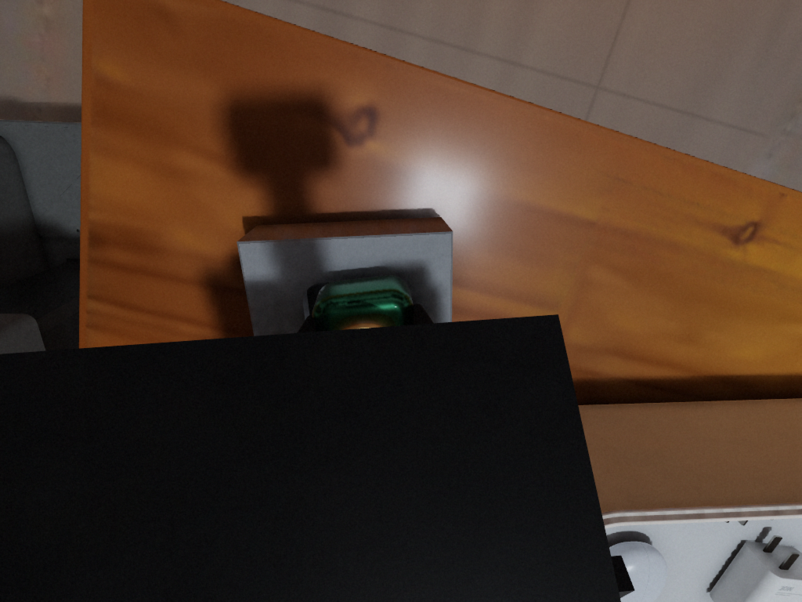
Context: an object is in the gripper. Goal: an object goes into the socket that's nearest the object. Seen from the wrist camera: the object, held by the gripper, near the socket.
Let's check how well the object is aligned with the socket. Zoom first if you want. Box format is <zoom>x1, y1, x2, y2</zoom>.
<zoom>200, 200, 450, 450</zoom>
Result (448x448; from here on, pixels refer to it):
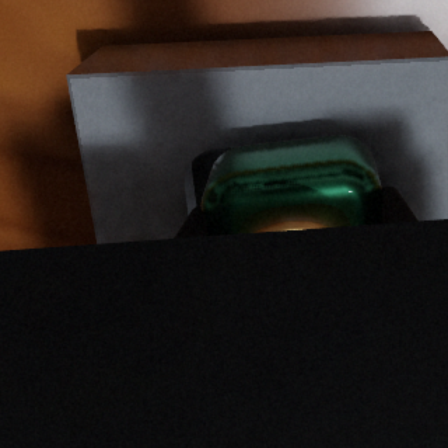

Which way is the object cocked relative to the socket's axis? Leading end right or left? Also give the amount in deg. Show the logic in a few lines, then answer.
Leading end at (299, 212)
10 mm back along its center line: (299, 230)
If it were straight, that would be at (298, 230)
The difference has a component of 0.1 px right
At about 4.23 px/mm, that's 0.1 / 4.23 = 0.0 mm
Its back end leans asin(0.0 / 10) = 0° that way
Answer: 0°

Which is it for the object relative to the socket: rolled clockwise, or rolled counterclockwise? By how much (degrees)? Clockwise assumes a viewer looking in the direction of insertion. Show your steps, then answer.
Across its leading end, its midline runs from (221, 222) to (377, 203)
Matched to the socket, that would run from (220, 217) to (377, 208)
So it's rolled about 4° counterclockwise
Answer: 4° counterclockwise

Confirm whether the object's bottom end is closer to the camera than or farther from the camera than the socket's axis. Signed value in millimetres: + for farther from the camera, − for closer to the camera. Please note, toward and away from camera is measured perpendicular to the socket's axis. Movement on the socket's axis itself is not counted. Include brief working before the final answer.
Leading end at (299, 212), socket at (272, 223)
Gap along the axis ≈ 2.3 mm
Pushed straight in, it lands at (299, 209)
Its miss has a component of 16.2 px closer to the camera
Scale that way ≈ 3.61 px/mm
Offset = 16.2 / 3.61 = 4.5 mm
Answer: -4.5

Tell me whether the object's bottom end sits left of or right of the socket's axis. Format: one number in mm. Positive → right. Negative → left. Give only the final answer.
6.6

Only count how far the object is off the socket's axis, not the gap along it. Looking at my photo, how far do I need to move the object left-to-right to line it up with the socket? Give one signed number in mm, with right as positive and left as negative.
-6.6 mm
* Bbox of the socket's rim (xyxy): [179, 141, 356, 299]
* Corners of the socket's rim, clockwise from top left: (179, 150), (350, 141), (356, 290), (199, 299)
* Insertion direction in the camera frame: [-0.06, -0.37, 0.93]
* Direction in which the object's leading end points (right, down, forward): [-0.07, -0.37, 0.93]
